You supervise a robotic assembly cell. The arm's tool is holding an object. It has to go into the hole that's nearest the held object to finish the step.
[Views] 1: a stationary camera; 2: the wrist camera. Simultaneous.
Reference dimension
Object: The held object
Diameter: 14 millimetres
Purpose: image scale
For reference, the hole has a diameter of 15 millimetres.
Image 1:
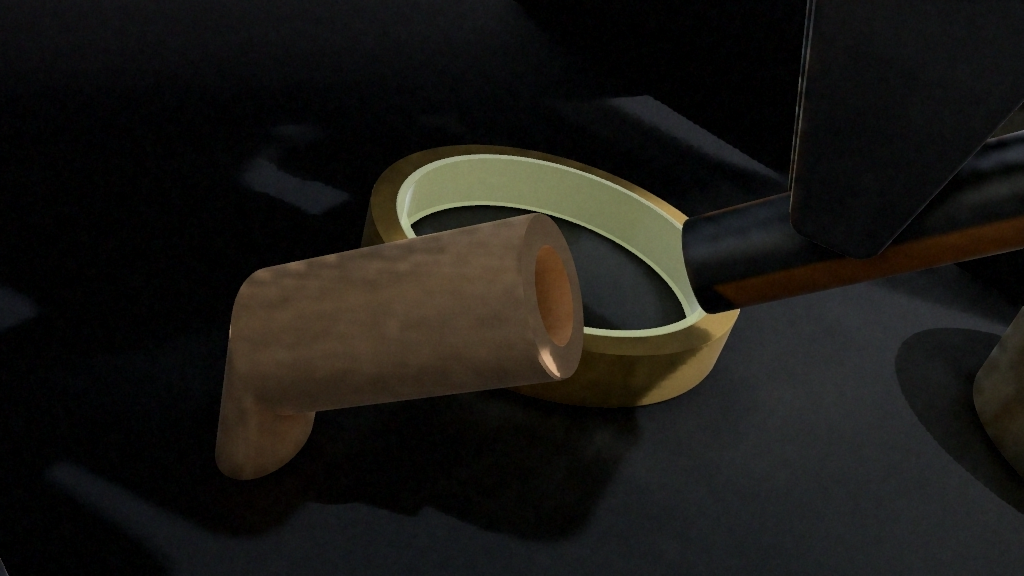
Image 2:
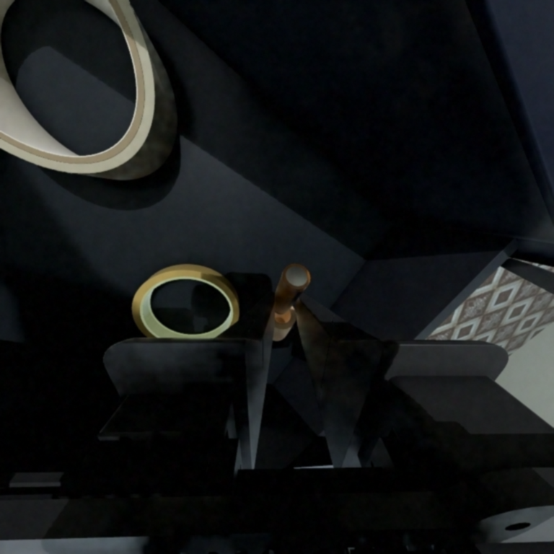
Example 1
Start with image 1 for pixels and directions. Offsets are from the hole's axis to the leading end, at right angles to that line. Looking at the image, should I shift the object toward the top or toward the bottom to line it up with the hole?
Shift it toward the bottom of the image.

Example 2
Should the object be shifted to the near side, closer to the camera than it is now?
Yes

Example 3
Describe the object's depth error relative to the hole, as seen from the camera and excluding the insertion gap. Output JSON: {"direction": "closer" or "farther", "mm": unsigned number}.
{"direction": "farther", "mm": 4}

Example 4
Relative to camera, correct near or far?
Near

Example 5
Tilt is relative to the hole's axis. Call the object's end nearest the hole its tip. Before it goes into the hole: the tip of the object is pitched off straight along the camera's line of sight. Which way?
Away from the lens

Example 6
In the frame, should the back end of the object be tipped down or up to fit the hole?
down

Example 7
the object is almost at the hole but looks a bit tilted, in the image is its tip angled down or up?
its tip is angled down.

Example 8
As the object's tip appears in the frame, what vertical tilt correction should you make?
Tip tilted up
